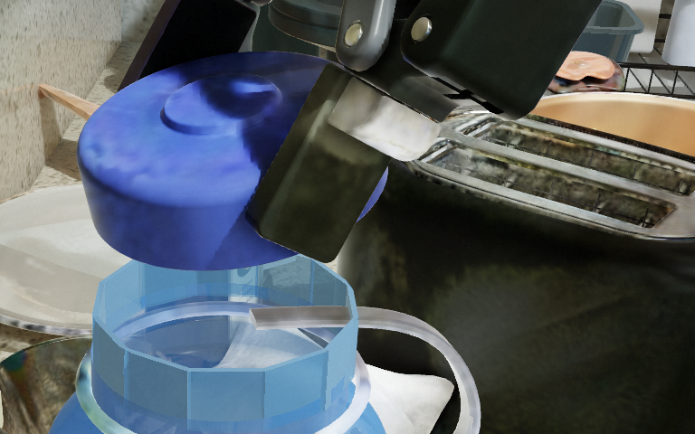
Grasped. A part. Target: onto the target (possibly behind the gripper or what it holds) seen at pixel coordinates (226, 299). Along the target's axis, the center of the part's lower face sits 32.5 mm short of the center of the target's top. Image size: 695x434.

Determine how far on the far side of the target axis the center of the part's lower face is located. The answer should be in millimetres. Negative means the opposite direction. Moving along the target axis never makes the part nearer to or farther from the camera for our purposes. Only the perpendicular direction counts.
-3

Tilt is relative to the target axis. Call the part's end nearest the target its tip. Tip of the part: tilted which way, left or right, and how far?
13° to the right

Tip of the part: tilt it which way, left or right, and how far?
13° to the left

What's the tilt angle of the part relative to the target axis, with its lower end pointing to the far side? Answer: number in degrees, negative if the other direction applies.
6

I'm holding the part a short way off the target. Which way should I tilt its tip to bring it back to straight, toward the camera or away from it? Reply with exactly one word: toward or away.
toward
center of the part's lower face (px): (241, 186)
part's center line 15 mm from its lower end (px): (228, 131)
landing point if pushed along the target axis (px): (239, 305)
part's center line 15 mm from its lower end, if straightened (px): (243, 127)
